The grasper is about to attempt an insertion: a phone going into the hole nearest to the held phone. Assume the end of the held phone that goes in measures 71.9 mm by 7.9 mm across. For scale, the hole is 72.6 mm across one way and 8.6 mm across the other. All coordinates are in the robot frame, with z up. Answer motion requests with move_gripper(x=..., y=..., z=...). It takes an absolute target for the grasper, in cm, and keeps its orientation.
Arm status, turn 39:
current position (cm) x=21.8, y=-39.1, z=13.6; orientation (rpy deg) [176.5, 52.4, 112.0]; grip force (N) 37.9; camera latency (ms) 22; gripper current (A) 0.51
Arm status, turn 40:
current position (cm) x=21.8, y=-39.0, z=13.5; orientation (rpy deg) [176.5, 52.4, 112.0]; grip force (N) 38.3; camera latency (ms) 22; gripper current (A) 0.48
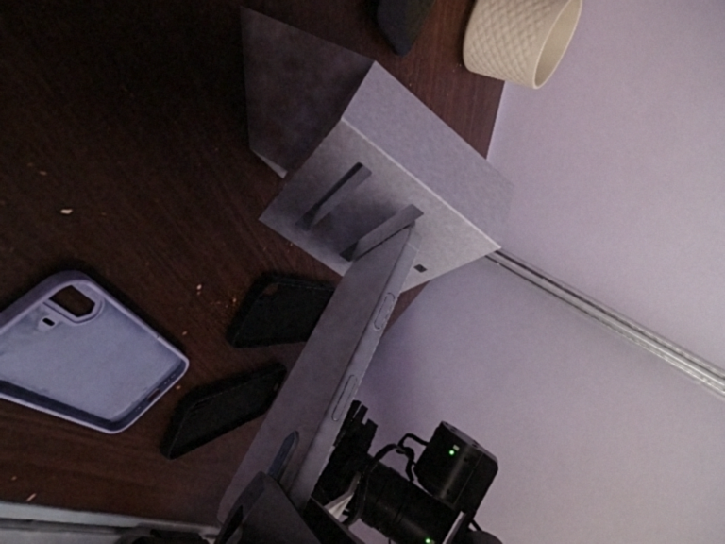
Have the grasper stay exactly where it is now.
move_gripper(x=21.8, y=-39.0, z=13.5)
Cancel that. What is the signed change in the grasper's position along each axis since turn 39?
x=0.0, y=0.1, z=-0.1
